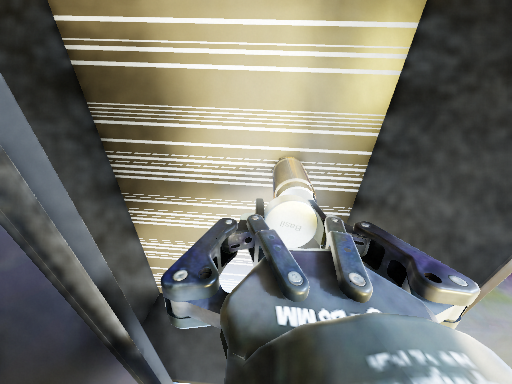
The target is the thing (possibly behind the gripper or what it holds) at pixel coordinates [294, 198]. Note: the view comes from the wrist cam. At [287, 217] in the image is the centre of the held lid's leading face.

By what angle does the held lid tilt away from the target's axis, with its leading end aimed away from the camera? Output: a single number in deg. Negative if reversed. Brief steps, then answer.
If it were straight, the held lid would be seen about 37° from end-on
It's seen about 29° from end-on
Its rear end leans 37 - 29 = 8° nearer to the camera, so its leading end points further from the camera
Answer: +8
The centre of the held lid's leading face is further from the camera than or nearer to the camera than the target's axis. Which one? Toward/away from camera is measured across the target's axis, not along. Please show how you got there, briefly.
Leading end at [287, 217], target at [294, 198]
Gap along the axis ≈ 34.8 mm
Pushed straight on, it lands at [284, 197]
Its miss has a component of 2.4 px nearer to the camera
Scale that way ≈ 0.82 px/mm
Offset = 2.4 / 0.82 = 2.9 mm
Answer: nearer
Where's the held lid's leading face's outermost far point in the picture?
[292, 238]
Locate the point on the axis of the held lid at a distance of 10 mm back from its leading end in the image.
[289, 223]
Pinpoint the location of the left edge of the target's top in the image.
[274, 202]
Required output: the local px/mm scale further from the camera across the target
0.8
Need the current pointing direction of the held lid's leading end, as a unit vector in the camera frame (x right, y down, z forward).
[0.00, -0.33, 0.95]
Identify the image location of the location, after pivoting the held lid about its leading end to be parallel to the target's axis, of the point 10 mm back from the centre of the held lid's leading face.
[288, 225]
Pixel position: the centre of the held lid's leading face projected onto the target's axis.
[299, 218]
